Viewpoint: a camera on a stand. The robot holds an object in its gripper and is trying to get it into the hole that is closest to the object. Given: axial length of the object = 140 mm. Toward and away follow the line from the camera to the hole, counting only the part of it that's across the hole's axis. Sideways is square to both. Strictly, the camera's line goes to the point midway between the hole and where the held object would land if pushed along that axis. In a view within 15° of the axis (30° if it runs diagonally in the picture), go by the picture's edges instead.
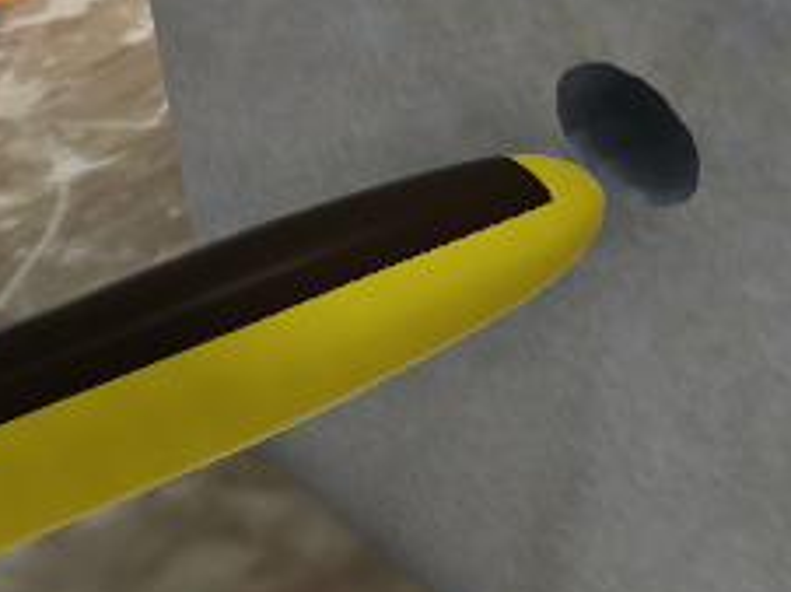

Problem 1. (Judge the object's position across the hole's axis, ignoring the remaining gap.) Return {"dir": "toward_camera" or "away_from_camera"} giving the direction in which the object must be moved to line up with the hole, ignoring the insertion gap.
{"dir": "toward_camera"}
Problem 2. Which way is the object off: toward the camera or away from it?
Away from the camera, 2.7 mm.
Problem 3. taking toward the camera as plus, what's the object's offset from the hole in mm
-2.7 mm
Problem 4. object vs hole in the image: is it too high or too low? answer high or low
low
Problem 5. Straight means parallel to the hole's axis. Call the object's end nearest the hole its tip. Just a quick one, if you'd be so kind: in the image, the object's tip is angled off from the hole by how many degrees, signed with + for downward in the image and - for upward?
+11°
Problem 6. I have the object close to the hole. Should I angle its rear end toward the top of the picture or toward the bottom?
Bottom
